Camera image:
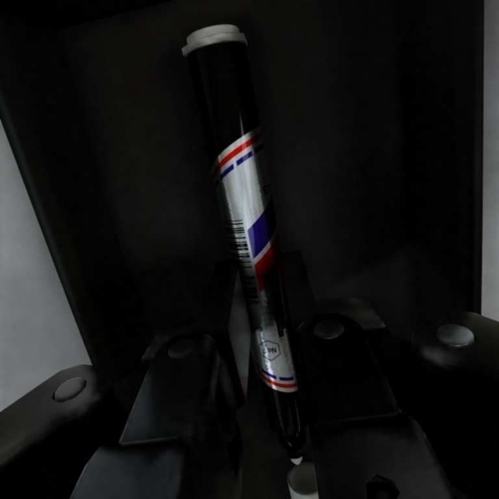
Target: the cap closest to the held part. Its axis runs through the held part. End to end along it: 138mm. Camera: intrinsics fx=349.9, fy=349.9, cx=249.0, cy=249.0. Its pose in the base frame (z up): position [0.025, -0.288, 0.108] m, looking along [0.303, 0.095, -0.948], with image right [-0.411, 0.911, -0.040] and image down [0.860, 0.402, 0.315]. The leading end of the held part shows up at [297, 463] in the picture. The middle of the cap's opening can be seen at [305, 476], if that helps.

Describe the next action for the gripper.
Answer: Shift the held part 2 mm to the right. Then slide it straight in.

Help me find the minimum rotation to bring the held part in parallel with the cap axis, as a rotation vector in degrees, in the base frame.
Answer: [0, 0, 0]

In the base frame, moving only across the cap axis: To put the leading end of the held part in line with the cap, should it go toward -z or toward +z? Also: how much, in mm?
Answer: 0 mm

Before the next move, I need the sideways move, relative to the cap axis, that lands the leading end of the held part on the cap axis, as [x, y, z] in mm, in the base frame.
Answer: [-1.1, 1.6, -0.4]

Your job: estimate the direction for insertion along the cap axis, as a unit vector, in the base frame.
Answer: [0.82, 0.58, 0.00]

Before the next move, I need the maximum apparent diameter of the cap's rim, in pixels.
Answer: 32

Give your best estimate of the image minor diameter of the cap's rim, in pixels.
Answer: 29

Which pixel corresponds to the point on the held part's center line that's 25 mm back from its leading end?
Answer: [286, 408]

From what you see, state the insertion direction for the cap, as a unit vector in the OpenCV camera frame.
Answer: [0.19, 0.93, 0.30]

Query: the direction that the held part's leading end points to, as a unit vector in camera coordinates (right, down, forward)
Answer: [0.19, 0.93, 0.31]

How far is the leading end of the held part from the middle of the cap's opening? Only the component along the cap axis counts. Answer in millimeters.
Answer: 7 mm

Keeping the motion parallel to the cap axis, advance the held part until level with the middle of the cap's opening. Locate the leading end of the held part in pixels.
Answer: [300, 477]

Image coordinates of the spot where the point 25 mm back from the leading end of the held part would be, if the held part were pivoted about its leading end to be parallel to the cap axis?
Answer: [286, 408]
